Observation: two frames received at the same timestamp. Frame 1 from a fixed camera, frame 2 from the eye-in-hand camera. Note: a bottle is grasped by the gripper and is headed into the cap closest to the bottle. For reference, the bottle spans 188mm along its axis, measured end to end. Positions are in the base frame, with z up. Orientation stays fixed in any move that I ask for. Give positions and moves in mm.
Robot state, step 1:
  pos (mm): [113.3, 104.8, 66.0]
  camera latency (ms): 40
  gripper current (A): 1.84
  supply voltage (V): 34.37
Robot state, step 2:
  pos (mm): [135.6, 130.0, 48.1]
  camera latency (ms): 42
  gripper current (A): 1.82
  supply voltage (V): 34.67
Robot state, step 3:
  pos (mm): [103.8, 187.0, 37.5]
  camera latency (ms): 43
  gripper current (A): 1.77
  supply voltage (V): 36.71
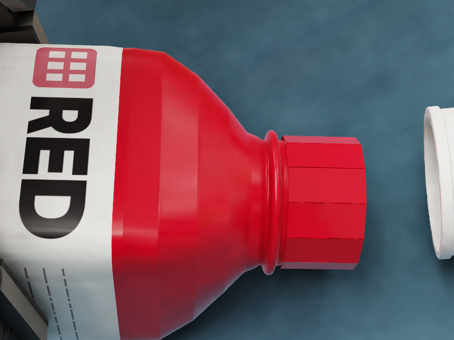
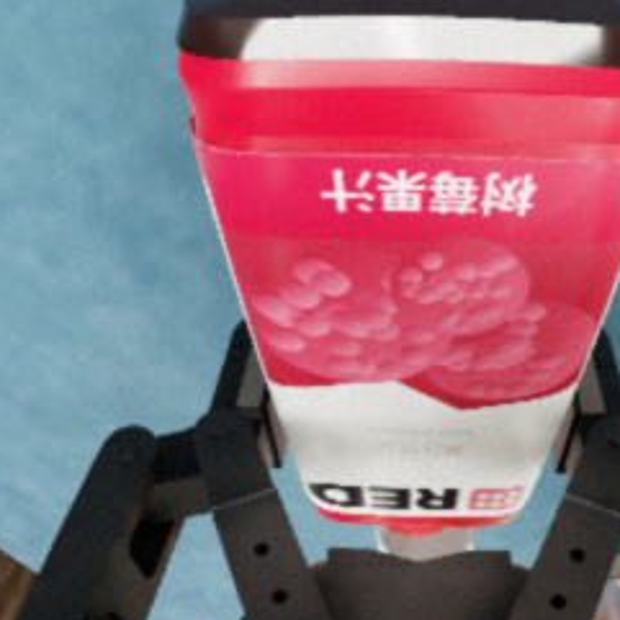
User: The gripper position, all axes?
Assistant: [103.8, 187.0, 37.5]
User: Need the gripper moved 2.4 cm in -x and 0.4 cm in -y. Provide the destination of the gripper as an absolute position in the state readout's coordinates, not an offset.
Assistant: [79.8, 183.0, 37.5]
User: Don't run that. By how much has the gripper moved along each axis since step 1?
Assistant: [-9.5, 82.2, -28.5]
